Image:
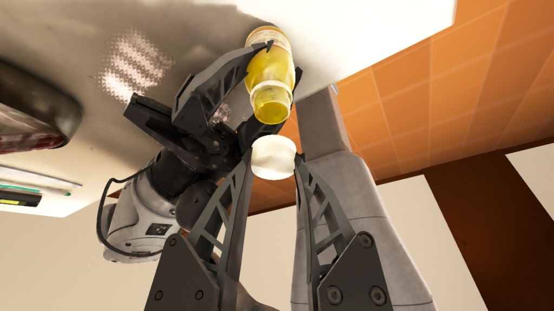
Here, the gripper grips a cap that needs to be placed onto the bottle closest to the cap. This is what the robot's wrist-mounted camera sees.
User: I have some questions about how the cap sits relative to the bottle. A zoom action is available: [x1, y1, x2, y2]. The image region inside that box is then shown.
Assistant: [240, 80, 340, 180]
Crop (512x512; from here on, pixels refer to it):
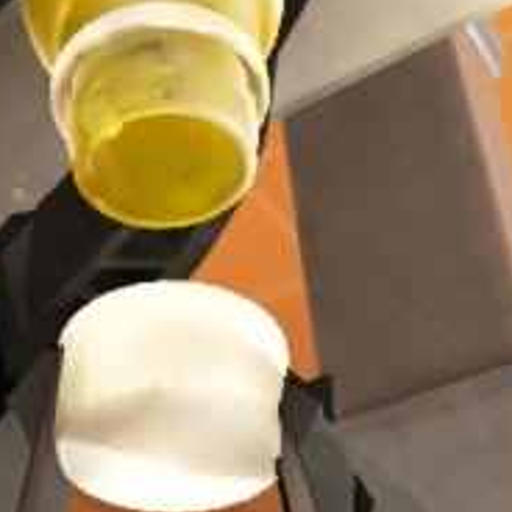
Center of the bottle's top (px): (160, 171)
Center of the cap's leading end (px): (173, 356)
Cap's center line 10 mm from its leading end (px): (172, 415)
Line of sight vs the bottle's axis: 48 degrees
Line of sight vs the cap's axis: 52 degrees
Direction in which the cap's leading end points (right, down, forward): [0.00, -0.80, 0.59]
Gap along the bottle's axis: 23.7 mm
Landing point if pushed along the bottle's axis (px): (164, 222)
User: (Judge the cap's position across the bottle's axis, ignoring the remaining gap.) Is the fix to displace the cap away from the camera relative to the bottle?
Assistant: No
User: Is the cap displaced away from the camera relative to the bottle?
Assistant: Yes
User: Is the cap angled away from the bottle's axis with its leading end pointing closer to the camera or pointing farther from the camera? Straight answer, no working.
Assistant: Farther
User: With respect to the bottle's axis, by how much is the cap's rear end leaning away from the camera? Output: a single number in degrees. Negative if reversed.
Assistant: -7
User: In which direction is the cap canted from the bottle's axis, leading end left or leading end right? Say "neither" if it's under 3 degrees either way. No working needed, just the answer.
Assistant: Right
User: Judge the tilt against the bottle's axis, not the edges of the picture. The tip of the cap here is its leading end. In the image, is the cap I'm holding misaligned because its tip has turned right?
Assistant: Yes
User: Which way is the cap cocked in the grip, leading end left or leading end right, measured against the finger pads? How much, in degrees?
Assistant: 0 degrees
